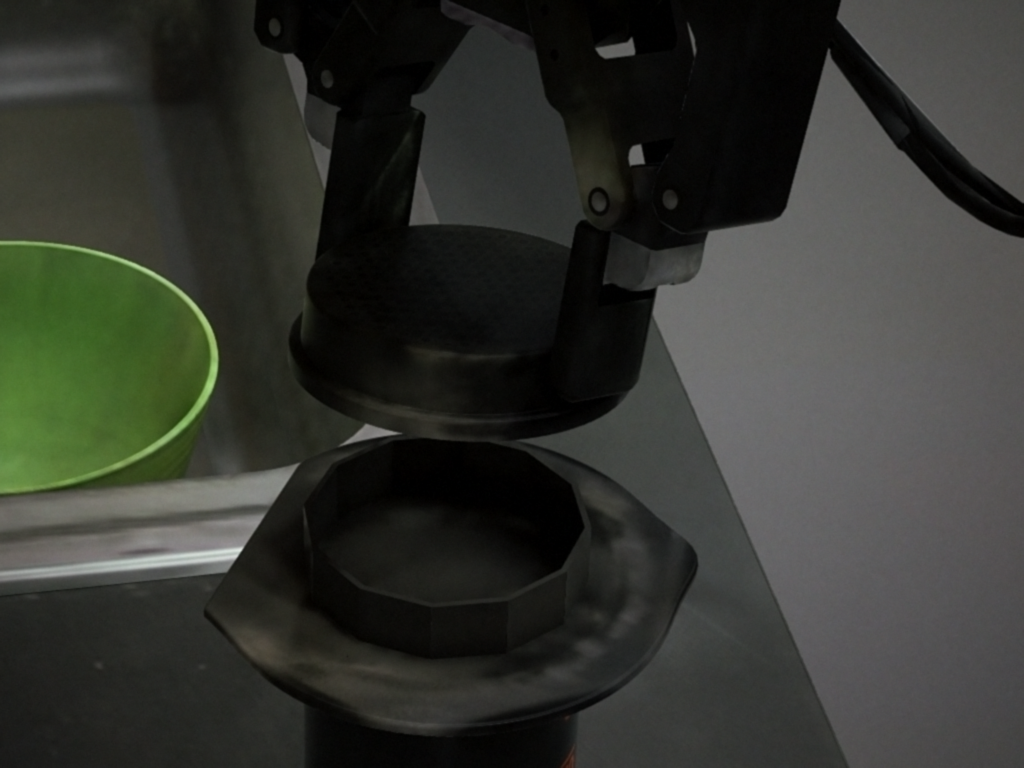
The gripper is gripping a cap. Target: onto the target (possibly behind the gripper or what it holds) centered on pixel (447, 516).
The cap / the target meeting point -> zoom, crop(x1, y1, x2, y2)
crop(160, 150, 770, 760)
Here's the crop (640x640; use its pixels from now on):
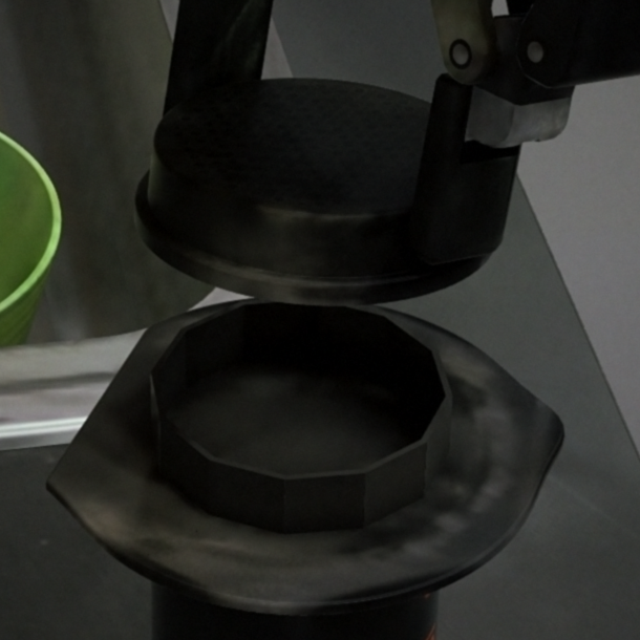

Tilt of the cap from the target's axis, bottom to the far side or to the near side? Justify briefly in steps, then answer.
Bottom at x=316, y=224
10 mm back along its center line: x=319, y=180
If it were straight, that would be at x=317, y=183
The difference has a component of 4.2 px to the far side
At about 2.79 px/mm, that's 4.2 / 2.79 = 1.5 mm
Its tail end leans asin(1.5 / 10) = 9° that way, so its bottom points to the near side
=> near side

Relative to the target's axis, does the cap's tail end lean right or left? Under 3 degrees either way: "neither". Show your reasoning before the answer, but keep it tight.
Bottom at x=316, y=224
10 mm back along its center line: x=319, y=180
If it were straight, that would be at x=317, y=183
The difference has a component of 1.4 px right
At about 4.95 px/mm, that's 1.4 / 4.95 = 0.3 mm
Its tail end leans asin(0.3 / 10) = 2° that way, so its bottom points left
=> neither

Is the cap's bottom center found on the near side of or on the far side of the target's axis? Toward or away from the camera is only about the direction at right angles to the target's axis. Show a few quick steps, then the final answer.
Bottom at x=316, y=224, target at x=301, y=384
Gap along the axis ≈ 38.7 mm
Pushed straight on, it lands at x=311, y=375
Its miss has a component of 9.5 px to the far side
Scale that way ≈ 2.91 px/mm
Offset = 9.5 / 2.91 = 3.3 mm
=> far side

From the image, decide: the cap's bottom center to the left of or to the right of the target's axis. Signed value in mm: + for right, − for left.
2.1

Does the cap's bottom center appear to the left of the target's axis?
no

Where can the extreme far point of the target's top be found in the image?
x=304, y=294

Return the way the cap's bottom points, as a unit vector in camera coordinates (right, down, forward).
[-0.06, 0.89, 0.45]

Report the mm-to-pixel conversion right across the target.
4.8

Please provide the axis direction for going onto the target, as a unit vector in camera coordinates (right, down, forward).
[-0.03, 0.82, 0.58]

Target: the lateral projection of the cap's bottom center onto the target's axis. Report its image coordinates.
x=305, y=233
